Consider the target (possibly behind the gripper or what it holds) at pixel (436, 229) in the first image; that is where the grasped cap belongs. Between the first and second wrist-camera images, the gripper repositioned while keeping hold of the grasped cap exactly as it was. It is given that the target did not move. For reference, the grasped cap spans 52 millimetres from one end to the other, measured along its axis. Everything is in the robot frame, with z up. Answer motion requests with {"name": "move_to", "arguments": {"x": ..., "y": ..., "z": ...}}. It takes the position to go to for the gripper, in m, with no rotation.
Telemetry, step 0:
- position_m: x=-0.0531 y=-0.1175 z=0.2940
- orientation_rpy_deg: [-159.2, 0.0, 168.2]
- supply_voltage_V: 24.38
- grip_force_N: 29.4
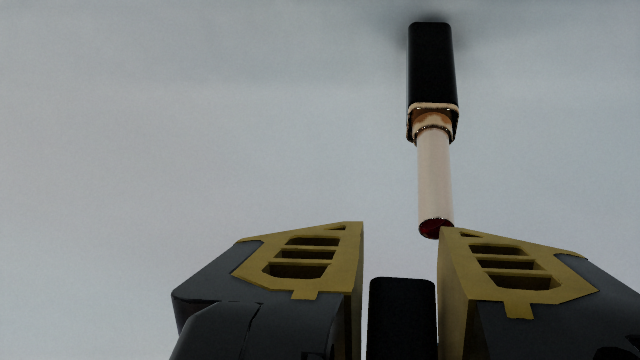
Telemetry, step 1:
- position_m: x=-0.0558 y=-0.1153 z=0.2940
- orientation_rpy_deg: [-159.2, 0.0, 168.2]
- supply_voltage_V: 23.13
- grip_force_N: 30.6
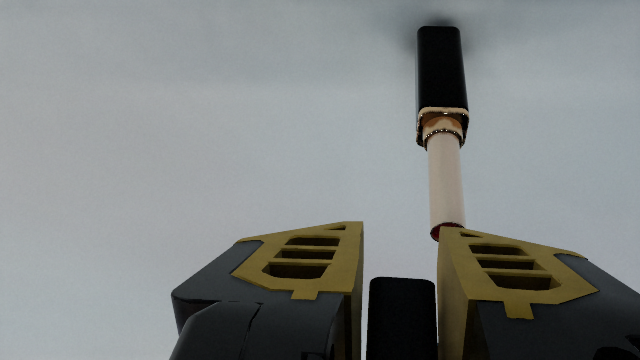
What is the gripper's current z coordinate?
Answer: 0.2940
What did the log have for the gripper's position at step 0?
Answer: x=-0.0531 y=-0.1175 z=0.2940
